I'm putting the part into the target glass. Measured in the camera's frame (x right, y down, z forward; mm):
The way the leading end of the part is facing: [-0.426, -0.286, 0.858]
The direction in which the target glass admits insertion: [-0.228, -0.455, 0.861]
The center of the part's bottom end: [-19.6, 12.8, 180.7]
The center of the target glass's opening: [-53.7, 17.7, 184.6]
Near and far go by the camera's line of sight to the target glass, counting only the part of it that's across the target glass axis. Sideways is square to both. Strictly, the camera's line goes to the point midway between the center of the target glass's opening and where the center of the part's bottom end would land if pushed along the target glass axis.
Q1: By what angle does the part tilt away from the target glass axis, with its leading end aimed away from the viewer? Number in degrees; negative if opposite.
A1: 9
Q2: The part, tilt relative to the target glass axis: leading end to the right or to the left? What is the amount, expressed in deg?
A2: 12 degrees left
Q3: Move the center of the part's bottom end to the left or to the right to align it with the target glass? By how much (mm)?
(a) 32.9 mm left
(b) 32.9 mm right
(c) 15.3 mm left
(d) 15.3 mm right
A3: a
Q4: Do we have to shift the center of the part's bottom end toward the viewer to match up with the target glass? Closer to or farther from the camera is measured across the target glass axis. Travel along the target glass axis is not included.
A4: no
